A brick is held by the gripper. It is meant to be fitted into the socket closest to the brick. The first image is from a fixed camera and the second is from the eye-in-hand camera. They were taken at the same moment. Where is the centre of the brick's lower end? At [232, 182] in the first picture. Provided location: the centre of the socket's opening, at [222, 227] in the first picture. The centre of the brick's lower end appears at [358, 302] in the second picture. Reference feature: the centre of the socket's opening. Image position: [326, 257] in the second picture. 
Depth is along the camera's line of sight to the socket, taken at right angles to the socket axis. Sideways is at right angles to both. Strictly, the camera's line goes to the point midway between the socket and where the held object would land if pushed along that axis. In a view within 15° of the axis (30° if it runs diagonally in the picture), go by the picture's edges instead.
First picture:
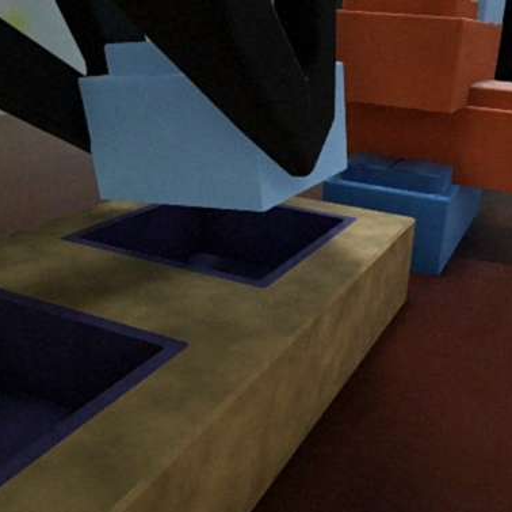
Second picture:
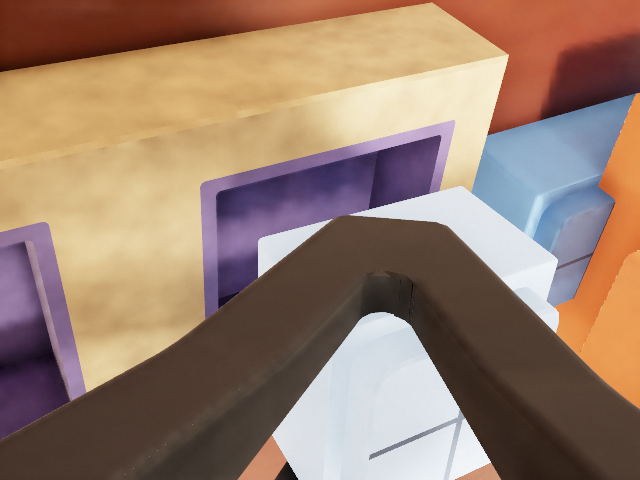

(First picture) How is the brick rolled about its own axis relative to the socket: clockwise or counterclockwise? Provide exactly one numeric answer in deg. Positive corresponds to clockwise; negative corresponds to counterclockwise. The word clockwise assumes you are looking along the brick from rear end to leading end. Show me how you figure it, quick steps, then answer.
Across its leading end, its midline runs from [161, 178] to [312, 187]
Matched to the socket, that would run from [160, 179] to [313, 186]
So it's rolled about 1° clockwise
Answer: 1

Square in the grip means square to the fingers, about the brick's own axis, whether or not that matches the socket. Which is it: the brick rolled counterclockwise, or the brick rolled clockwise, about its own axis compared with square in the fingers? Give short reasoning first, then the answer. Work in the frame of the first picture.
Across its leading end, its midline runs from [161, 178] to [312, 187]
Square in the fingers, that would run from [160, 179] to [313, 186]
So it's rolled about 2° clockwise
Answer: Clockwise

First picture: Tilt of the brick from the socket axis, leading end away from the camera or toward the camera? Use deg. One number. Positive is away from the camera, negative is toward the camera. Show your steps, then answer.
If it were straight, the brick would be seen about 75° from end-on
It's seen about 78° from end-on
Its rear end leans 78 - 75 = 3° away from the camera, so its leading end points toward the camera
Answer: -3

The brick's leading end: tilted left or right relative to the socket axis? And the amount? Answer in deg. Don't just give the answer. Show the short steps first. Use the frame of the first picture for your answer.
Leading end at [232, 182]
10 mm back along its center line: [225, 125]
If it were straight, that would be at [232, 125]
The difference has a component of 6.2 px left
At about 5.91 px/mm, that's 6.2 / 5.91 = 1.0 mm
Its rear end leans asin(1.0 / 10) = 6° that way, so its leading end points right
Answer: Right, 6 degrees

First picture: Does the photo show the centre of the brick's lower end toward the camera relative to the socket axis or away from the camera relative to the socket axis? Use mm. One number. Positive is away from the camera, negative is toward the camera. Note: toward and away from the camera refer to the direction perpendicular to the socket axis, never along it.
-0.5

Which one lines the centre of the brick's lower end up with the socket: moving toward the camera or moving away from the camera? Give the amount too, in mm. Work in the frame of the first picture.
Away, 0.5 mm
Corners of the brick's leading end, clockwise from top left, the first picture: [99, 199], [210, 162], [348, 168], [264, 212]
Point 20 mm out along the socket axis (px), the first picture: [221, 116]
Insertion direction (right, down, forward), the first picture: [-0.07, 0.92, 0.39]
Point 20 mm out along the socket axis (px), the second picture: [400, 351]
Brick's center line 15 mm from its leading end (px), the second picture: [417, 370]
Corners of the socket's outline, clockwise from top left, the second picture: [215, 192], [442, 134], [404, 302], [219, 370]
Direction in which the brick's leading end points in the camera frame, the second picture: [-0.47, -0.52, 0.71]
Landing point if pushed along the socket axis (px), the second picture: [328, 264]
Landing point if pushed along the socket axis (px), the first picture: [232, 228]
